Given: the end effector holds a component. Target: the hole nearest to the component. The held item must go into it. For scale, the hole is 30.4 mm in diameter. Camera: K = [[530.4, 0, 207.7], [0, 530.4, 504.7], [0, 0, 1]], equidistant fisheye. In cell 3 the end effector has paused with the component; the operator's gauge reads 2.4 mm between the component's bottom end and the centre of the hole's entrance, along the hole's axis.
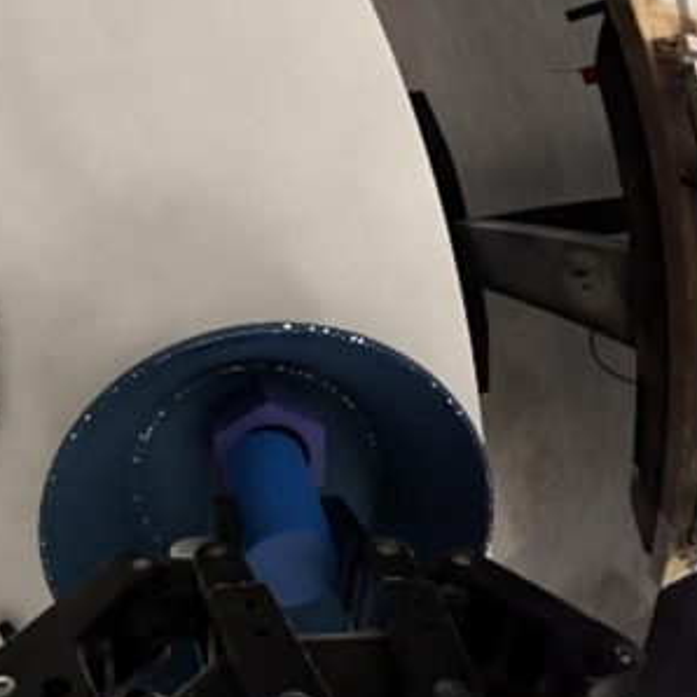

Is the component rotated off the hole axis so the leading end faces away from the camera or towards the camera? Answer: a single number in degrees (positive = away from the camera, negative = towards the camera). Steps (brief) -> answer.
Leading end at (264, 465)
50 mm back along its center line: (283, 551)
If it were straight, that would be at (284, 540)
The difference has a component of 10.7 px away from the camera
At about 2.73 px/mm, that's 10.7 / 2.73 = 3.9 mm
Its rear end leans asin(3.9 / 50) = 4° that way, so its leading end points towards the camera
So: -4
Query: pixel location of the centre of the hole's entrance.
(270, 461)
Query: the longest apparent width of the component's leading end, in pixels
79
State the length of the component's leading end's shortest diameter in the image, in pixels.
67
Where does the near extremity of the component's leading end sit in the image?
(255, 431)
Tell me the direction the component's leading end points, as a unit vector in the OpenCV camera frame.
[-0.03, -0.57, 0.82]
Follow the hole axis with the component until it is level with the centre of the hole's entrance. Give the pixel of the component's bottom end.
(264, 462)
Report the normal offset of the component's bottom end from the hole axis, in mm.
2.5
